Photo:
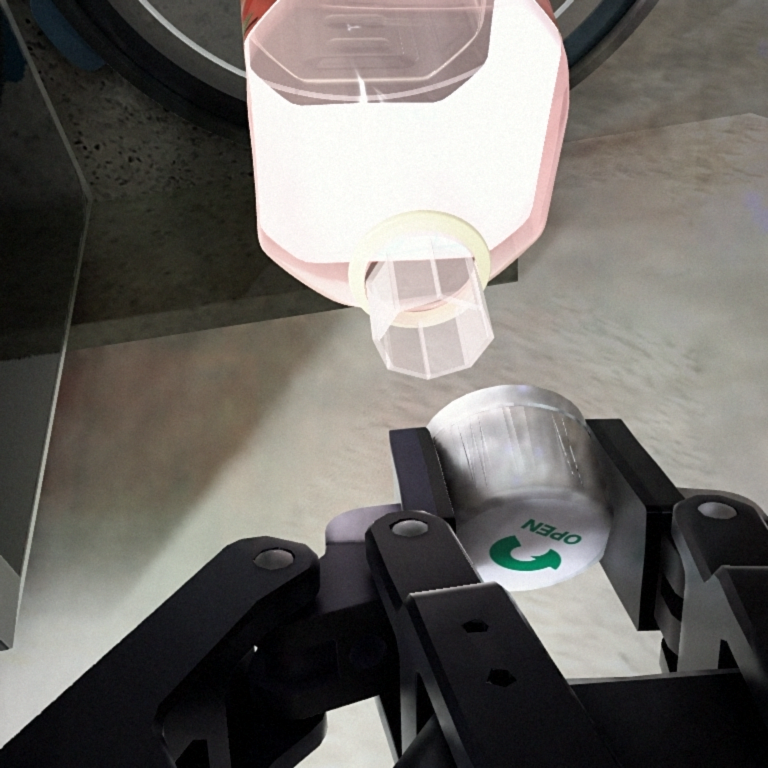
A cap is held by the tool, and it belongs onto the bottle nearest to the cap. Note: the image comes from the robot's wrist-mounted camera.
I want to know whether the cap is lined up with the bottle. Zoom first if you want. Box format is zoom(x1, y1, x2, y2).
zoom(290, 190, 740, 640)
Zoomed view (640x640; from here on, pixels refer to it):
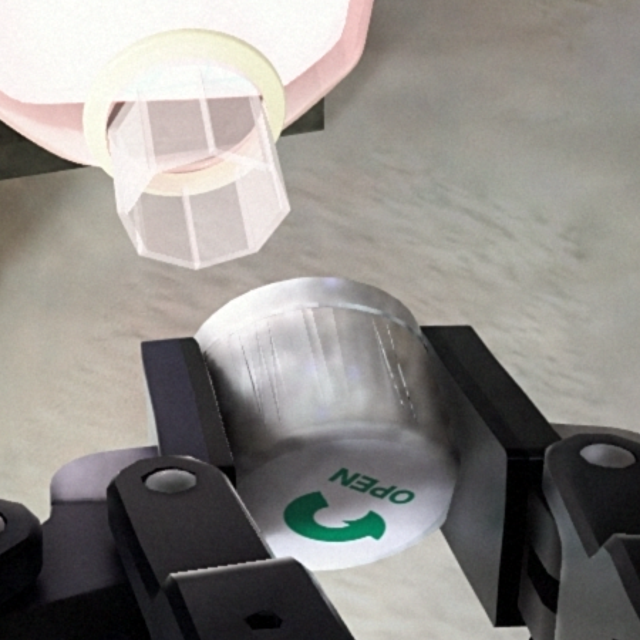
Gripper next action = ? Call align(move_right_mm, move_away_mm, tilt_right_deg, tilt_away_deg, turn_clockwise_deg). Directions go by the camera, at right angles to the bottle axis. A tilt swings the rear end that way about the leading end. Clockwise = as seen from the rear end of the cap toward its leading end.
align(-8.8, 1.0, 1, 3, 0)
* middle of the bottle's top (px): (205,212)
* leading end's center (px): (300,358)
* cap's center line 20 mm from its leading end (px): (327,485)
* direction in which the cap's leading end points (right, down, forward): [-0.07, -0.71, 0.70]
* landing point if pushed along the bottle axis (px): (264,195)
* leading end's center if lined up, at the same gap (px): (234,375)
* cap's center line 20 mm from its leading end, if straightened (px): (330,489)
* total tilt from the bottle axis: 3°
